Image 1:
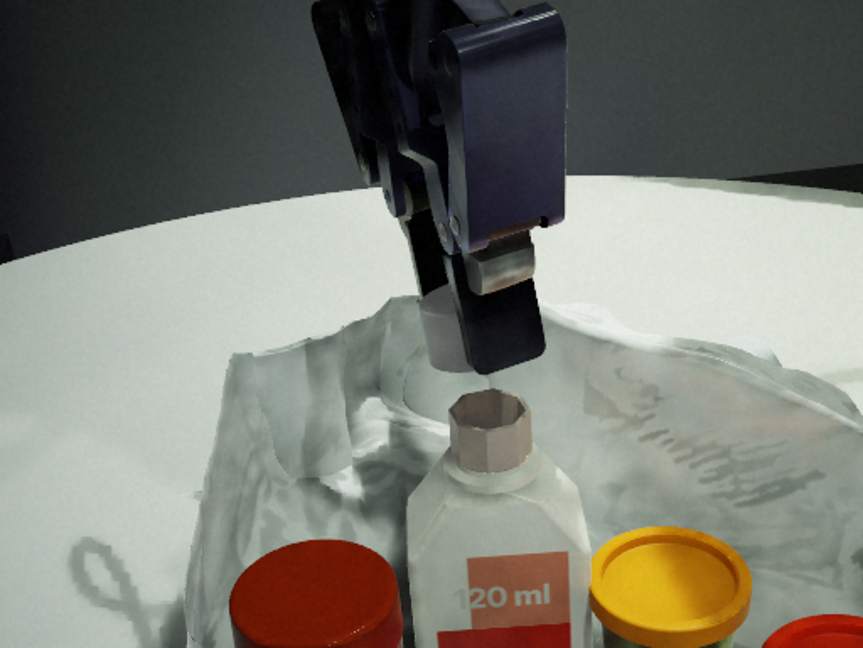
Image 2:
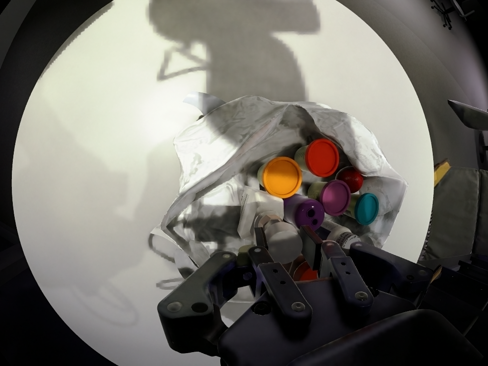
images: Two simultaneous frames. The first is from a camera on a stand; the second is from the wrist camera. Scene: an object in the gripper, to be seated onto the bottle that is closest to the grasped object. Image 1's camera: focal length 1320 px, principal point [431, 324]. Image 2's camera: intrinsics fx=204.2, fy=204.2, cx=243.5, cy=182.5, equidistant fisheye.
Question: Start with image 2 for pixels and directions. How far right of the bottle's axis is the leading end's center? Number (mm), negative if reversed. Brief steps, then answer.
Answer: Leading end at [280, 238], bottle at [274, 230]
Gap along the axis ≈ 19.7 mm
Pushed straight on, it lands at [272, 231]
Its miss has a component of 2.0 px left
Scale that way ≈ 1.02 px/mm
Offset = 2.0 / 1.02 = 2.0 mm
=> -2.0
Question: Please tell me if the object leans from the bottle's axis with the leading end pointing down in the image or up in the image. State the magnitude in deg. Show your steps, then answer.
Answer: Leading end at [280, 238]
10 mm back along its center line: [282, 243]
If it were straight, that would be at [284, 242]
The difference has a component of 0.9 px down in the image
At about 1.16 px/mm, that's 0.9 / 1.16 = 0.8 mm
Its rear end leans asin(0.8 / 10) = 5° that way, so its leading end points up in the image
=> Up, 5 deg
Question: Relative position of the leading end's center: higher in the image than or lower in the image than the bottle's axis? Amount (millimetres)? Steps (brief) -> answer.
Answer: Leading end at [280, 238], bottle at [274, 230]
Gap along the axis ≈ 19.7 mm
Pushed straight on, it lands at [272, 231]
Its miss has a component of 1.4 px down in the image
Scale that way ≈ 1.02 px/mm
Offset = 1.4 / 1.02 = 1.4 mm
=> Lower, 1.4 mm
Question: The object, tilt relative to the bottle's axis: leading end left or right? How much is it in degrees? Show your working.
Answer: Leading end at [280, 238]
10 mm back along its center line: [282, 243]
If it were straight, that would be at [284, 242]
The difference has a component of 2.0 px left
At about 1.17 px/mm, that's 2.0 / 1.17 = 1.7 mm
Its rear end leans asin(1.7 / 10) = 10° that way, so its leading end points right
=> Right, 10 deg
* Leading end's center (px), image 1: [479, 350]
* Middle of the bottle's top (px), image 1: [489, 409]
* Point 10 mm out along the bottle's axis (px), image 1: [487, 381]
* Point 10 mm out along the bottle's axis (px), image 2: [278, 233]
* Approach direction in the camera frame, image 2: [-0.19, -0.08, 0.98]
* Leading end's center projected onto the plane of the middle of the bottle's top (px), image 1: [482, 407]
